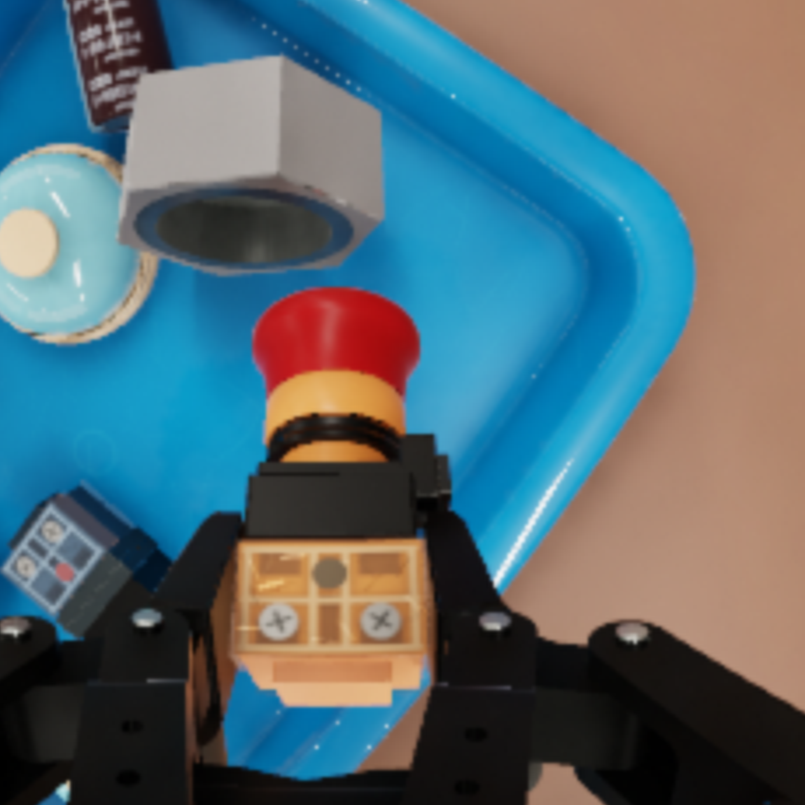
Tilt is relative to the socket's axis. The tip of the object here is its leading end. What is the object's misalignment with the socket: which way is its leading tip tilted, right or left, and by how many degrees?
Right, 2.4 degrees
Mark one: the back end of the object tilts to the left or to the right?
left
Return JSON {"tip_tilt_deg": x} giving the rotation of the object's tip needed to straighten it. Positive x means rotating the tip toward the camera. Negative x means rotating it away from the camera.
{"tip_tilt_deg": 22.4}
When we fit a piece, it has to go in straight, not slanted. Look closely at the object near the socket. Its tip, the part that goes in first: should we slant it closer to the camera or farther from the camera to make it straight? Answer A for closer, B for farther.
A
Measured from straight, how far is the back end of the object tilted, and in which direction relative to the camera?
22.4°, toward the camera
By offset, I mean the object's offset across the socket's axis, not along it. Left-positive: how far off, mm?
-22 mm
